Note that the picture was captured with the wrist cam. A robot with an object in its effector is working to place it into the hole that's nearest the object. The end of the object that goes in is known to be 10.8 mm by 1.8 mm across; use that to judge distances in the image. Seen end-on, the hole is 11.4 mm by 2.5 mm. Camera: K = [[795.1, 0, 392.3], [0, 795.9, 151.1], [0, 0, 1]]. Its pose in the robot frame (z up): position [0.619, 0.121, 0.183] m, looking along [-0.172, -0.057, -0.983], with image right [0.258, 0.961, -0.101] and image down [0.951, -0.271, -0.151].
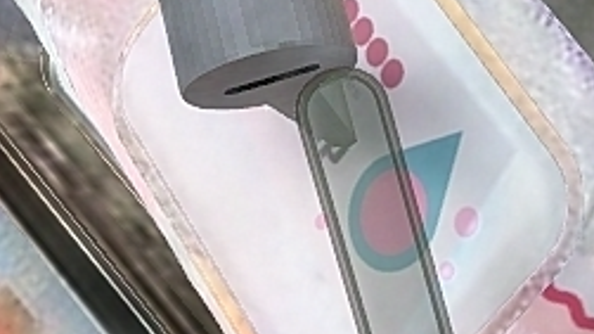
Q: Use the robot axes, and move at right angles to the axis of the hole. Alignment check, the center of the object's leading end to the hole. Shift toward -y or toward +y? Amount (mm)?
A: -y, 7 mm
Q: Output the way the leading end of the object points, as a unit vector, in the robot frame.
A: [-0.98, 0.00, 0.18]
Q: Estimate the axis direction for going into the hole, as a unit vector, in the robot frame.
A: [-1.00, 0.00, 0.00]
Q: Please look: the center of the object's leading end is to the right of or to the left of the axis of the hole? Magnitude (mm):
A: right, 7 mm
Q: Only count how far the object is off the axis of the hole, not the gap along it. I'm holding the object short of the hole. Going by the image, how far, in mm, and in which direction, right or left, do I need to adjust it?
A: 7 mm, left
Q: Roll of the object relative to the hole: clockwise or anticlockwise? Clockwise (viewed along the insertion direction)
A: clockwise
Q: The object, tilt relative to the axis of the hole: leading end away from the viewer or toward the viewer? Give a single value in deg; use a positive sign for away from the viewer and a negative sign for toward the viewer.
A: -10
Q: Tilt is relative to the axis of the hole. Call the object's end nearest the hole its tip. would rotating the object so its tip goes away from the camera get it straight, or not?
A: yes
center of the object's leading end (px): (330, 68)
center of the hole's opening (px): (272, 79)
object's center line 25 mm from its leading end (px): (390, 280)
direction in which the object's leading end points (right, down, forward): [-0.27, -0.96, -0.01]
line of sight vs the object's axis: 84°
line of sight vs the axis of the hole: 73°
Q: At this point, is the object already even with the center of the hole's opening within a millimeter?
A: yes
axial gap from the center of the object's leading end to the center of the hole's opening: 1 mm
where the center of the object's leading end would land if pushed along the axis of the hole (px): (329, 64)
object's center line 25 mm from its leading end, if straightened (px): (387, 284)
